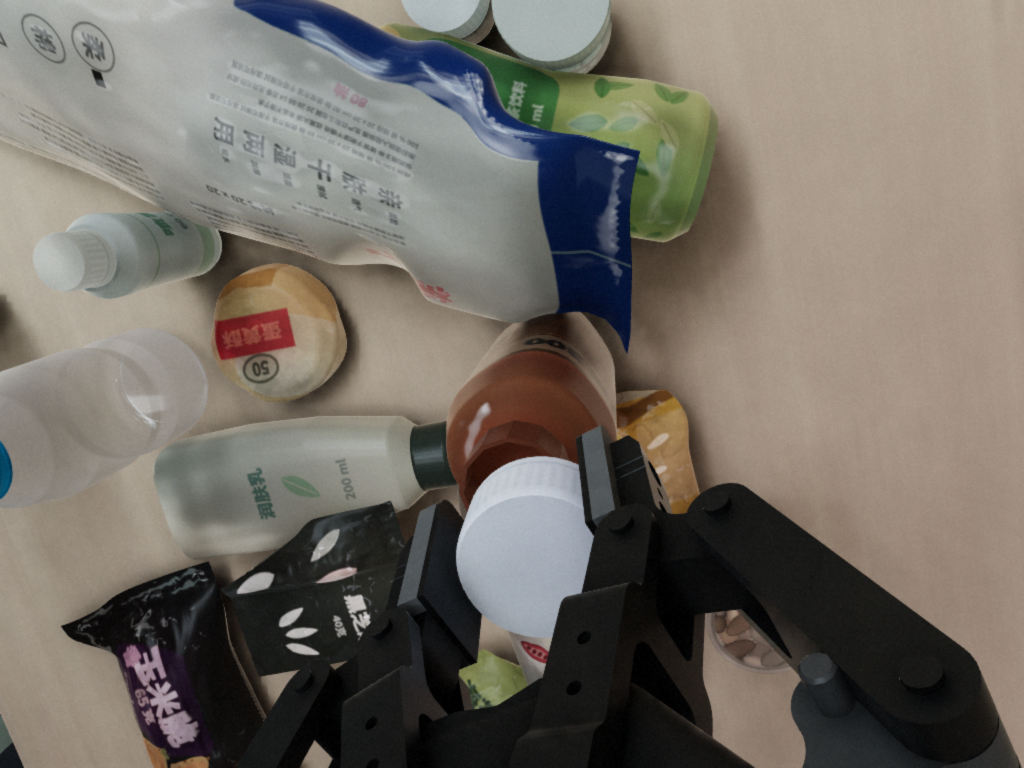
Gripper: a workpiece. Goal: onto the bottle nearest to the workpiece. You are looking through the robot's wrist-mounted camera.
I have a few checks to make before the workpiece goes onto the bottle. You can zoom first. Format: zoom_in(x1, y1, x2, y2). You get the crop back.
zoom_in(420, 380, 740, 700)
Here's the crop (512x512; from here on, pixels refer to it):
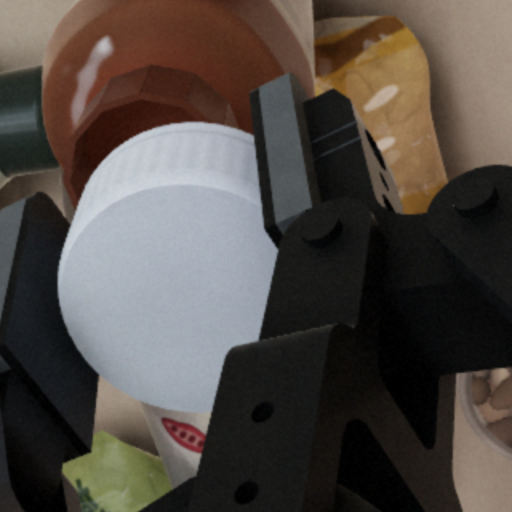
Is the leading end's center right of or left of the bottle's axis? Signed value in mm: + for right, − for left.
10.7
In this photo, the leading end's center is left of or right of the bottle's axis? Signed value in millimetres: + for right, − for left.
10.7
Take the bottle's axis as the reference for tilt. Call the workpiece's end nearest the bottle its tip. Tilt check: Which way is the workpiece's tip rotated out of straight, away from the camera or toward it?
The tip is rotated 3.2° toward the camera.
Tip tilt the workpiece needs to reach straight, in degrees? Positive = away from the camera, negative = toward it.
+3.2°
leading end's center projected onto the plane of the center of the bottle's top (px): (216, 149)
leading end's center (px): (199, 231)
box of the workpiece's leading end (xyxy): [79, 118, 322, 337]
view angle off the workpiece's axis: 28.6°
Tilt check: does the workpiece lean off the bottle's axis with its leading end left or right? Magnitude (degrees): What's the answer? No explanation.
1.5° left
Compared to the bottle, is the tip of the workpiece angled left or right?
Left.
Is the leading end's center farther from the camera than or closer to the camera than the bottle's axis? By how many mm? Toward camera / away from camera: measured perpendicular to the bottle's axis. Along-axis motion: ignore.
8.7 mm closer
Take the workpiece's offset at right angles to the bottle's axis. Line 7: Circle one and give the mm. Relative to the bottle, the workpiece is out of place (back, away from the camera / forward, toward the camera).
Forward, toward the camera, 8.7 mm
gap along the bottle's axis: 35.8 mm
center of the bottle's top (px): (149, 176)
